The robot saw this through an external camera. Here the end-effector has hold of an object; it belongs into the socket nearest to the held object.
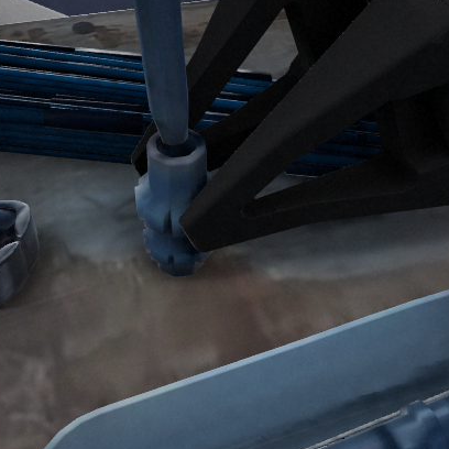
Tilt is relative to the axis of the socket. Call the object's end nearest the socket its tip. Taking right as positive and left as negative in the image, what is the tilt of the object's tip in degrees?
4°
